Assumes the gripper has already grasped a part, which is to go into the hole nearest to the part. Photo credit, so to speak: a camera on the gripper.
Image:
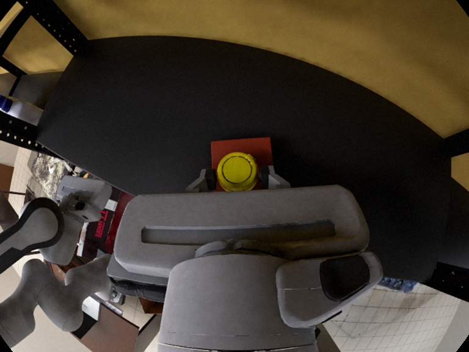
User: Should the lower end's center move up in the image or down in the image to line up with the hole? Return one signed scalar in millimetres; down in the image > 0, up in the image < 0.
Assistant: -1

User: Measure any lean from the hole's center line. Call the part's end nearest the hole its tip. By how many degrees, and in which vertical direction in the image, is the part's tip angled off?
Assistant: 11° down

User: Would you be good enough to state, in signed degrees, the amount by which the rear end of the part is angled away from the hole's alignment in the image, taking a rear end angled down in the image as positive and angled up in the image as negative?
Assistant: -11°

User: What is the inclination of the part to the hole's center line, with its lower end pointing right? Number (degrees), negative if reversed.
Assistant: 1

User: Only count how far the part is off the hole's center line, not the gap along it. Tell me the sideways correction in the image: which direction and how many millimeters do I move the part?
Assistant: Right, 2 mm

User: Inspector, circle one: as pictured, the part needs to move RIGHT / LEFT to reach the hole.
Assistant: Right

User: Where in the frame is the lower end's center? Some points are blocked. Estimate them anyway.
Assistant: (238, 174)

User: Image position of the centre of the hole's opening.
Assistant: (240, 175)

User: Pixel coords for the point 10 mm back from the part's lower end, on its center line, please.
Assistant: (238, 171)

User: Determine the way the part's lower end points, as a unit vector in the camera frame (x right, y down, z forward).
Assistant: [0.07, 0.34, 0.94]

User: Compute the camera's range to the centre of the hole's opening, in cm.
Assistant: 22.8 cm

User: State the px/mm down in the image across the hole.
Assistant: 0.8

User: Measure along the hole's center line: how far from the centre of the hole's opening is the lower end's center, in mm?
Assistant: Hard to tell when looking along the axis: roughly 0 to 18 mm. A look from the side would help.

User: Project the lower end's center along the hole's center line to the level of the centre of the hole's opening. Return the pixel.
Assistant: (239, 176)
